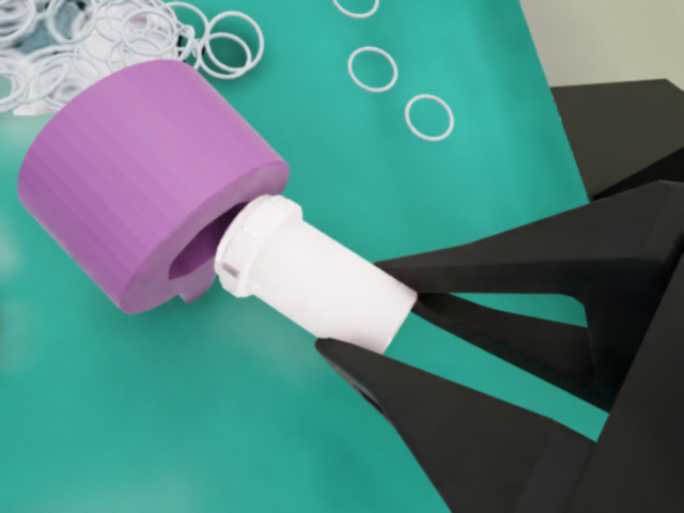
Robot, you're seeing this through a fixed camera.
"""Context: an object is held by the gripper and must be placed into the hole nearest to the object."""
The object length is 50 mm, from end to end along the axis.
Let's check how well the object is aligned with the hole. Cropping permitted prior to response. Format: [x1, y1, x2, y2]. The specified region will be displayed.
[100, 150, 430, 480]
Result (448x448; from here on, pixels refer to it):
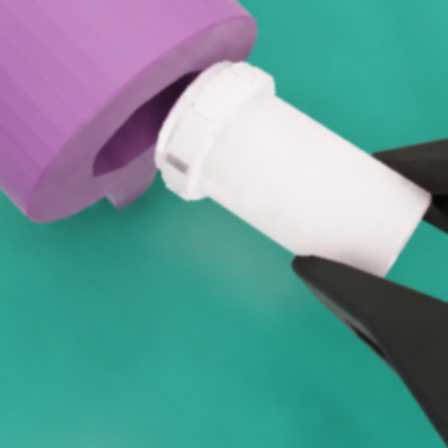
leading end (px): (194, 114)
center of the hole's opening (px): (153, 123)
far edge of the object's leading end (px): (208, 128)
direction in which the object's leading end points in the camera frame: [-0.83, -0.53, 0.14]
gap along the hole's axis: 4.1 mm
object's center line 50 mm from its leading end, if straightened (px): (362, 288)
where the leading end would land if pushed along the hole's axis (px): (180, 100)
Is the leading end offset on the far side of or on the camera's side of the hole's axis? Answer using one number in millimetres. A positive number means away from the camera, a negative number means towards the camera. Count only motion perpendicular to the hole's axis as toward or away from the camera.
1.5
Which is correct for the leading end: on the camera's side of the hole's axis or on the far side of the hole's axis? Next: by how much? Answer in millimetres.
far side, 1.5 mm
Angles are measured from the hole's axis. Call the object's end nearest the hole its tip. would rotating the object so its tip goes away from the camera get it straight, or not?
no
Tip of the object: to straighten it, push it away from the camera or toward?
Toward
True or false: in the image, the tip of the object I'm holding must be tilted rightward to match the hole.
True
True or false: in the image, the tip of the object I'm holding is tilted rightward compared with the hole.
False
